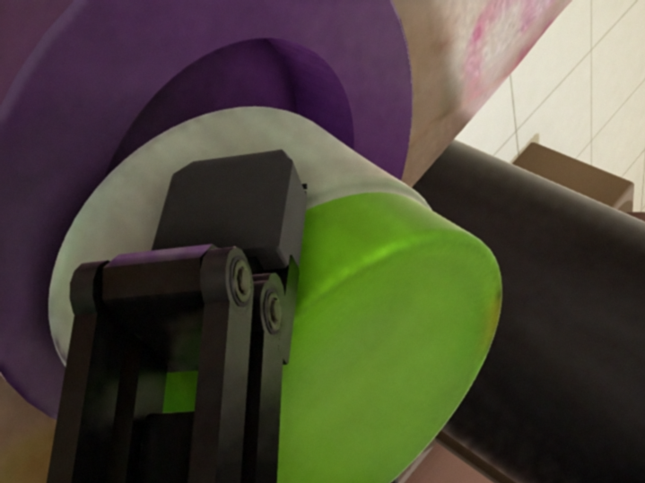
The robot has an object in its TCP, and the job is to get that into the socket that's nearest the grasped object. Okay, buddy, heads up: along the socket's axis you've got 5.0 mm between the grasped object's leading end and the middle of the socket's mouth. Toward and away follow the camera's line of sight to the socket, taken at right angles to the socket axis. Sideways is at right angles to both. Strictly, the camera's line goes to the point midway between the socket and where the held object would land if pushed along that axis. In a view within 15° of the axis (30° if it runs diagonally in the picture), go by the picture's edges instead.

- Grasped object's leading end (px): (206, 255)
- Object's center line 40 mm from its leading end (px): (330, 380)
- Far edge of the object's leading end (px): (290, 304)
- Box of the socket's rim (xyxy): [92, 38, 353, 349]
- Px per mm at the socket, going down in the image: 4.8
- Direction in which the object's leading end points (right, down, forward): [-0.62, -0.53, 0.58]
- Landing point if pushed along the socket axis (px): (191, 245)
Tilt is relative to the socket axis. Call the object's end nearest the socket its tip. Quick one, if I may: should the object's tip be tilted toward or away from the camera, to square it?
Toward
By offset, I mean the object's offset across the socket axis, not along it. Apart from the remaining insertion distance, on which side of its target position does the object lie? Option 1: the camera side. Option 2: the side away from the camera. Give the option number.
1
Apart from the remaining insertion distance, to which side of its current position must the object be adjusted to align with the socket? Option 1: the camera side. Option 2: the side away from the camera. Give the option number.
2
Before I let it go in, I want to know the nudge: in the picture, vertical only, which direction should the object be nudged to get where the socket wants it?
Up
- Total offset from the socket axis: 13.7 mm
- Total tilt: 8°
